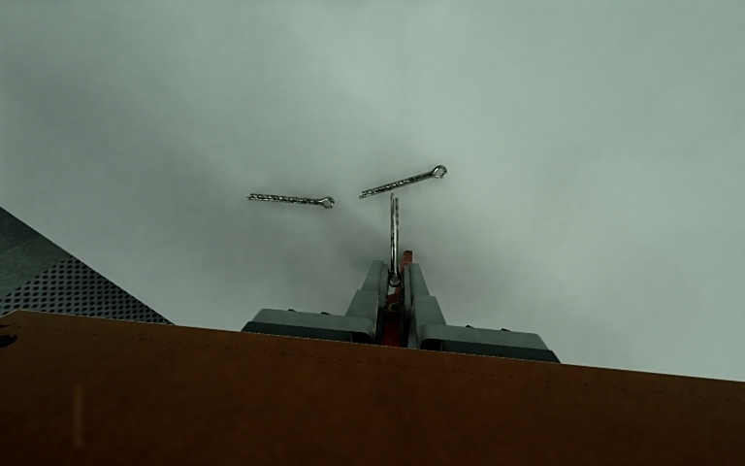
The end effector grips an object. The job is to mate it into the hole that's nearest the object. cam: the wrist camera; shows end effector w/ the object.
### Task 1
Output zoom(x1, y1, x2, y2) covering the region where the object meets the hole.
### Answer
zoom(340, 210, 460, 330)
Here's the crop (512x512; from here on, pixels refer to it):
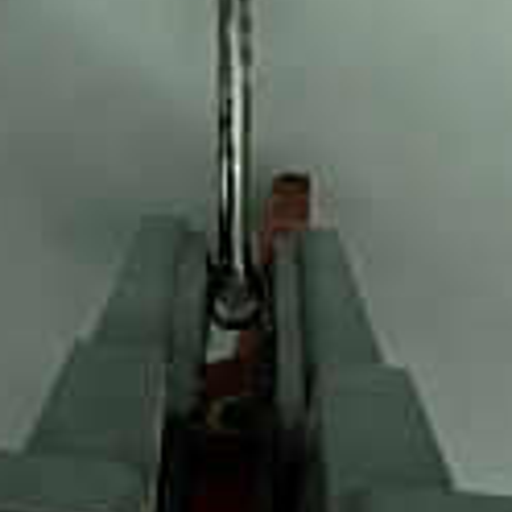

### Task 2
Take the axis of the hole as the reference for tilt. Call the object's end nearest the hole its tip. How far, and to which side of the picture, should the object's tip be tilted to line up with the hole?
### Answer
9.4° to the right

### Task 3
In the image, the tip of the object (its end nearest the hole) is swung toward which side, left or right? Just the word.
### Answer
left

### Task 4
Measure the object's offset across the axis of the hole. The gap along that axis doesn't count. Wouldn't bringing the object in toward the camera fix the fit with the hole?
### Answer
Yes

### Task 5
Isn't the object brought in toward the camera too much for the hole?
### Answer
No

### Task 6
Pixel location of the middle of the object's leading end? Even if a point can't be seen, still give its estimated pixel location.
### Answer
(235, 329)

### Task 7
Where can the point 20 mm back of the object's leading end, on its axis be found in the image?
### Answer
(234, 139)

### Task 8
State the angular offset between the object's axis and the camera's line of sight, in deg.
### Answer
65.0

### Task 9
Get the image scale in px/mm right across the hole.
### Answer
9.9

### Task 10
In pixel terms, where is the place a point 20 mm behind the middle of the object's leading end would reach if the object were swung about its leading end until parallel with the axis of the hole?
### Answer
(201, 142)

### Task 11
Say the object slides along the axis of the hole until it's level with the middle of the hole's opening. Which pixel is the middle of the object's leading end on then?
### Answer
(248, 402)
